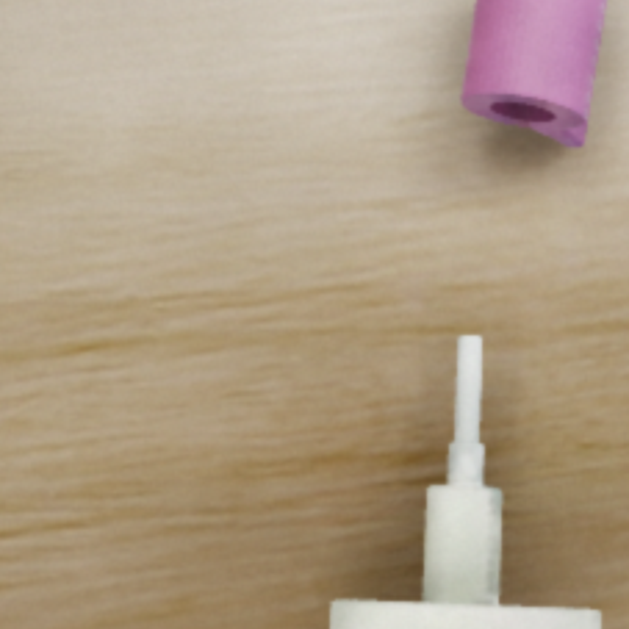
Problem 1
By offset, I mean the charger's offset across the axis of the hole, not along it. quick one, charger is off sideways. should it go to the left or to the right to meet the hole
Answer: to the right
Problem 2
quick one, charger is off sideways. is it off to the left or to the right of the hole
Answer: to the left
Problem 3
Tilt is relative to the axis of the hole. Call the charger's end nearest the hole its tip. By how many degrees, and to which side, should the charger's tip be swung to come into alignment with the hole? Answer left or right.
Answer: 6 degrees, right
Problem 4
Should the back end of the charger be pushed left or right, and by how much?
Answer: Left, 6°
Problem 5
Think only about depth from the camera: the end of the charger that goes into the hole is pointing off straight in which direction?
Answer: Away from the camera
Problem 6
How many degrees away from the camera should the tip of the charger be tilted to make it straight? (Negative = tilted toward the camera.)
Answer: -15°
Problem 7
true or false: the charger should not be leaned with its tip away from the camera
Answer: true
